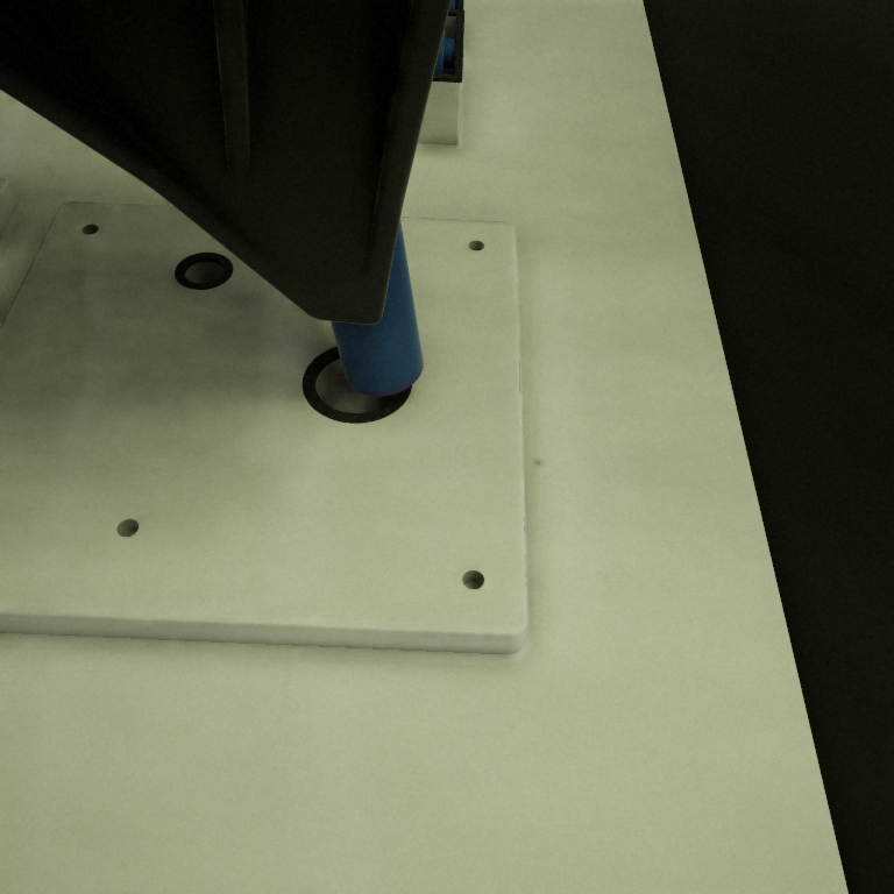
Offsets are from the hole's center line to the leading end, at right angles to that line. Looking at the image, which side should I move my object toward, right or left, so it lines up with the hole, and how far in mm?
Left, 5.5 mm

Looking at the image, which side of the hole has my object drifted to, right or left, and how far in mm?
Right, 5.5 mm

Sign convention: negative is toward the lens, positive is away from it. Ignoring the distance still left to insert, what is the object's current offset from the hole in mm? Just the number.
-0.6

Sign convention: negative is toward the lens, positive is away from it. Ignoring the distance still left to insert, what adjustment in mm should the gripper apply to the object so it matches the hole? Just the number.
0.6

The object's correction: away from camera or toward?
Away from the camera.

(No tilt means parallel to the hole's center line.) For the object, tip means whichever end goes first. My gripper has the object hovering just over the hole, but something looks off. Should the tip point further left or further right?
Further left.

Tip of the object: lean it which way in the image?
Left

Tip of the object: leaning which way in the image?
Right
